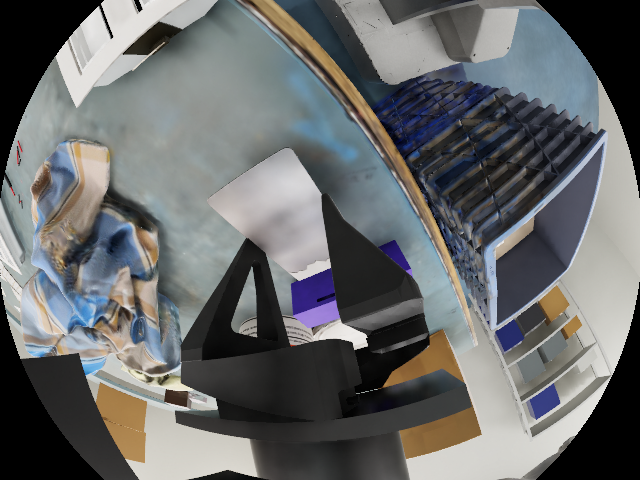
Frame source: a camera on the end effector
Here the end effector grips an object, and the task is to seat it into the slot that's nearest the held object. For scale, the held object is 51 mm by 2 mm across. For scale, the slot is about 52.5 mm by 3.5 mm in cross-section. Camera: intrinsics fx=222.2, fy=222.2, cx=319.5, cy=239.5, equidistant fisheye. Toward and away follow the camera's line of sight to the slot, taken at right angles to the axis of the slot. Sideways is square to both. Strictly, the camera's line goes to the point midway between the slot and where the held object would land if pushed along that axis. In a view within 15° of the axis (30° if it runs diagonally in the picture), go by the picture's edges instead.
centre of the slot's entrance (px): [344, 290]
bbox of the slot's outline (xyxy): [316, 277, 373, 302]
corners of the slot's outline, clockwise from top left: [316, 299], [372, 277], [373, 280], [316, 302]
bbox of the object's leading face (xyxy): [298, 253, 359, 281]
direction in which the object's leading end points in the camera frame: [0.44, 0.54, 0.71]
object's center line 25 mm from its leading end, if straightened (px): [313, 246]
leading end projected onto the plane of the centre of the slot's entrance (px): [344, 291]
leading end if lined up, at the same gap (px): [328, 267]
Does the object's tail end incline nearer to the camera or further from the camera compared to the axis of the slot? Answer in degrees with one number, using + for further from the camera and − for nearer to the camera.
-6
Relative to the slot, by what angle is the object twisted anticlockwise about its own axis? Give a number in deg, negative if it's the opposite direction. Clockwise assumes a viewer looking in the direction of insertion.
-2
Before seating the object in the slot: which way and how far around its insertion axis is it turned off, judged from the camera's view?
clockwise 2°
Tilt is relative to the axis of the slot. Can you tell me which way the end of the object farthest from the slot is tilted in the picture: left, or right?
Left
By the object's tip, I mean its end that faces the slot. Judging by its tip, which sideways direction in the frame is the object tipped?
Right
